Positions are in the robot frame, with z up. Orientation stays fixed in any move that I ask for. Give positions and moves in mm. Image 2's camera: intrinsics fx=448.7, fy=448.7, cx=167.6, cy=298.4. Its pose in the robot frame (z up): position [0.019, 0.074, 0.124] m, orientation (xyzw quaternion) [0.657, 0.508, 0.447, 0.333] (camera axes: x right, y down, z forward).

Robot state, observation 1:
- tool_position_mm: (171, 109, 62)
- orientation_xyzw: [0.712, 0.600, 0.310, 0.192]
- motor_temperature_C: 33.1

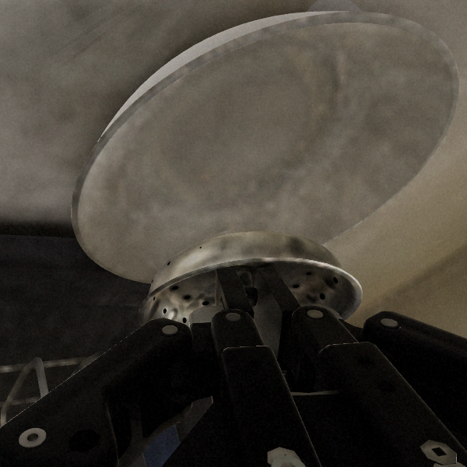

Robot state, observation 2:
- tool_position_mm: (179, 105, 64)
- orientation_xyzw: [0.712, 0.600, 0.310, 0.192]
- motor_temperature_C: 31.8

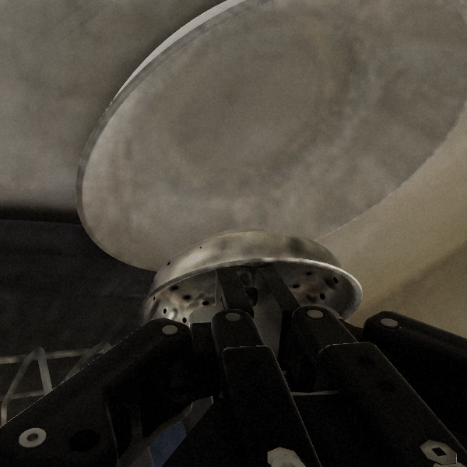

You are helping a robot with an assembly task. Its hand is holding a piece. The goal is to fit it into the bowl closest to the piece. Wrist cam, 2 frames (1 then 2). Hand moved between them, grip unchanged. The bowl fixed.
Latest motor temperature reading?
31.8 C
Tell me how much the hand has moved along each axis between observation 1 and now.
(8, -4, 2)
